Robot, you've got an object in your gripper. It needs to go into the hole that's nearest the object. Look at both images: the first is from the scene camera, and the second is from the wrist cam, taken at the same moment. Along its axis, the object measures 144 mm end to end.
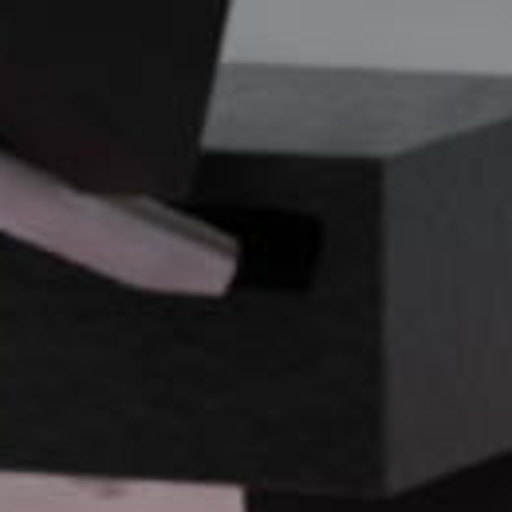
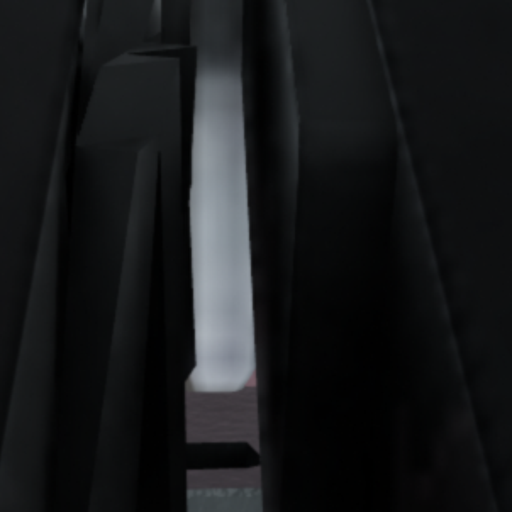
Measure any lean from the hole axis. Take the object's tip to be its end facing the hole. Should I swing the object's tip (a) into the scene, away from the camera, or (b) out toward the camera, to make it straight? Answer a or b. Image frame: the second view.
b

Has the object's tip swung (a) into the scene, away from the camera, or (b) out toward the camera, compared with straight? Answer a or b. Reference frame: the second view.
a

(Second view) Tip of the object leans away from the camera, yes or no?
Yes

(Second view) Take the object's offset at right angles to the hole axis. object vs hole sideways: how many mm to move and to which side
1 mm, left

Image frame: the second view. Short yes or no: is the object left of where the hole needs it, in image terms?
No

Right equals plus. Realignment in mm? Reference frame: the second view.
-1 mm
